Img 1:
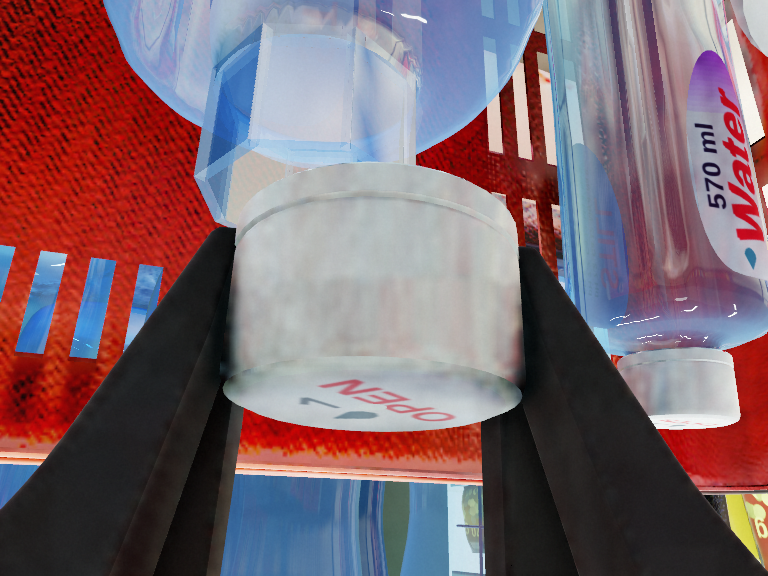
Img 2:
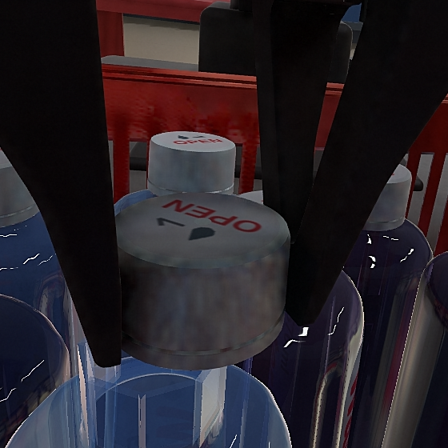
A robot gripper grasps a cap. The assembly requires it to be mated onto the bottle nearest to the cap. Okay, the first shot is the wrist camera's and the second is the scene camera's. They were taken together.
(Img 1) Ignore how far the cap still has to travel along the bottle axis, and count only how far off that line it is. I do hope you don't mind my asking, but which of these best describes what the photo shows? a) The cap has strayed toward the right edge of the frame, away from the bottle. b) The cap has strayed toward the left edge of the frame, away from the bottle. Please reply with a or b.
a
